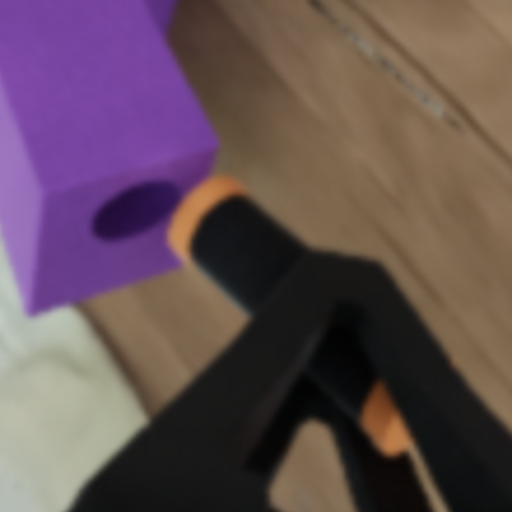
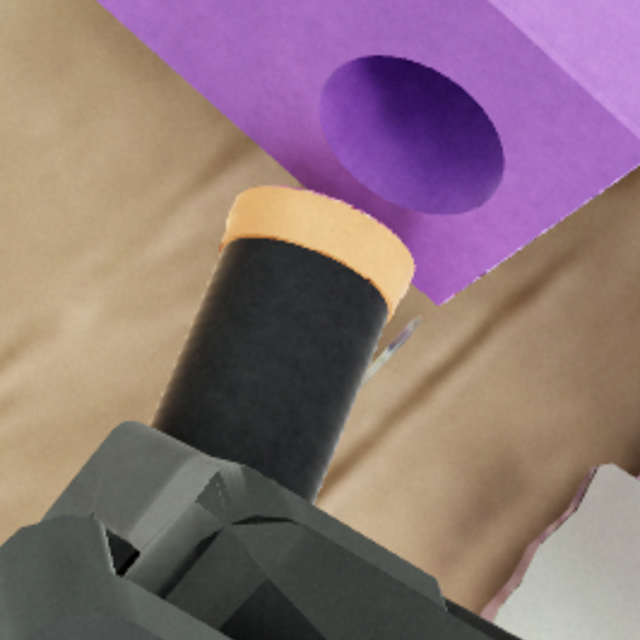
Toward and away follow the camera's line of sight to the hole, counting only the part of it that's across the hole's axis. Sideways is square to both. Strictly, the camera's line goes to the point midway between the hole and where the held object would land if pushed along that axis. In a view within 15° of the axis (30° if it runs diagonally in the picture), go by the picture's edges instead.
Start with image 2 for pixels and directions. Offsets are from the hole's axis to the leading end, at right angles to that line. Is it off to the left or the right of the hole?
left
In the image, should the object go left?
No
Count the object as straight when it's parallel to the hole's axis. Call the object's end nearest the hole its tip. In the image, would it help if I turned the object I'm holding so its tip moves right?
Yes
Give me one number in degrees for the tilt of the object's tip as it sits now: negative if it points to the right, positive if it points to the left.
+10°
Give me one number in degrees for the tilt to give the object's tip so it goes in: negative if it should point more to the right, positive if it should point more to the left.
-10°
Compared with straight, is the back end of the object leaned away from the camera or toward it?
Away from the camera
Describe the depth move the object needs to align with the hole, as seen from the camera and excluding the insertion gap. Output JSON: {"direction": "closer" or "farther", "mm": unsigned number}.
{"direction": "closer", "mm": 12}
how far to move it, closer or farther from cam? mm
closer, 12 mm
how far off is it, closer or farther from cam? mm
farther, 12 mm
